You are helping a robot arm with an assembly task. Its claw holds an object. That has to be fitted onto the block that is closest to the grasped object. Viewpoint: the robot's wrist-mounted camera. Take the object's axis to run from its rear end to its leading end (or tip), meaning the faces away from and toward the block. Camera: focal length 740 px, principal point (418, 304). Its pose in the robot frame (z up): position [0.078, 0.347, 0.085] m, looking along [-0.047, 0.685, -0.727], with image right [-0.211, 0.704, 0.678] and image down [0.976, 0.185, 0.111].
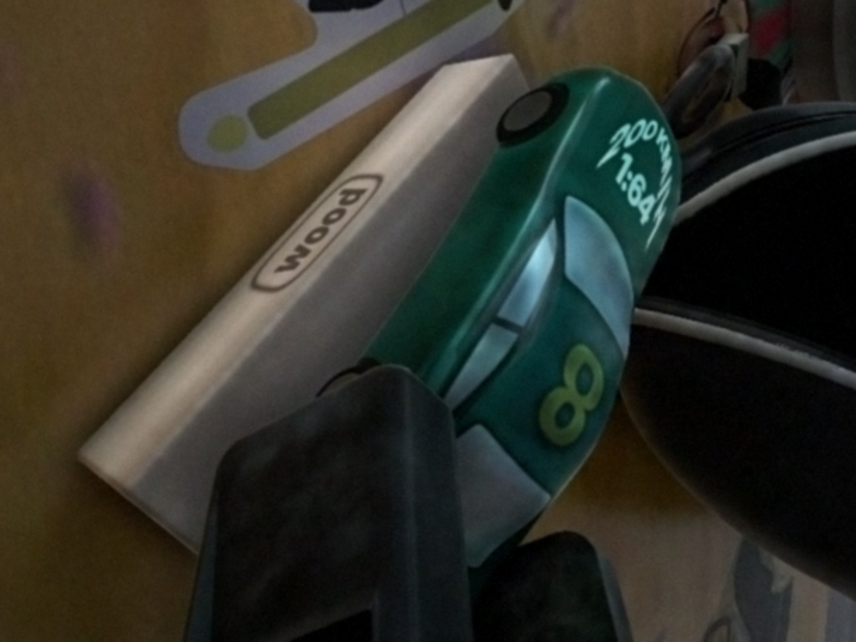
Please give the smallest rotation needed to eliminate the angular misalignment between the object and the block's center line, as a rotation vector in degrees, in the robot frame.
[-2, 1, 0]

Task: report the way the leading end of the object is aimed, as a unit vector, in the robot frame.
[0.02, 0.03, -1.00]

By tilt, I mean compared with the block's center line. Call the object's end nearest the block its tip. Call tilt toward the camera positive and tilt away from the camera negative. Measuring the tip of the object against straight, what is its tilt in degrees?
-1.9°

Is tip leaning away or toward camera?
away

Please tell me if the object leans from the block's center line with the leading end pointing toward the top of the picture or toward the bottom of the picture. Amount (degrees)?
Down, 1.3°

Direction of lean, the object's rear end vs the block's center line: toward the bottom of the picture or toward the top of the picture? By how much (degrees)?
Up, 1.3°

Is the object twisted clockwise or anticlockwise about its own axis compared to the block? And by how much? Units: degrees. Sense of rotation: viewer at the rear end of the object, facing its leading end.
Anticlockwise, 6.0°

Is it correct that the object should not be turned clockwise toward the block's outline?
No

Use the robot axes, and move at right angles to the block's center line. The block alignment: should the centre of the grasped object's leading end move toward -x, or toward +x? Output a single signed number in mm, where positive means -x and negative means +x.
0.0

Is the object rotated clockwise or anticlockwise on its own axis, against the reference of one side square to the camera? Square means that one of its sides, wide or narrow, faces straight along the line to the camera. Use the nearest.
Clockwise

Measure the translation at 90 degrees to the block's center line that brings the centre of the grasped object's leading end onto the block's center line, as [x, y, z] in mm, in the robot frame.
[0.0, -5.6, 0.0]

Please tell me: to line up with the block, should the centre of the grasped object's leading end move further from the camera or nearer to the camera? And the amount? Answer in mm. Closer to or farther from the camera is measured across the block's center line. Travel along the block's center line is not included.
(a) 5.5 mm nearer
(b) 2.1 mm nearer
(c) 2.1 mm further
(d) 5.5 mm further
a

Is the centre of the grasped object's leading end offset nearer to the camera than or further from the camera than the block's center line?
Further
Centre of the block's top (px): (402, 303)
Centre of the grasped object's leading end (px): (467, 317)
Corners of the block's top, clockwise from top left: (514, 49), (577, 188), (267, 612), (117, 493)
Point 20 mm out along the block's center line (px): (524, 324)
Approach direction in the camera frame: [-0.68, -0.11, 0.73]
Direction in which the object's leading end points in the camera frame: [-0.66, -0.08, 0.75]
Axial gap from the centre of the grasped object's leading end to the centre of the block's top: 6.4 mm
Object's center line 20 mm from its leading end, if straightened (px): (602, 340)
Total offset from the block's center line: 5.6 mm
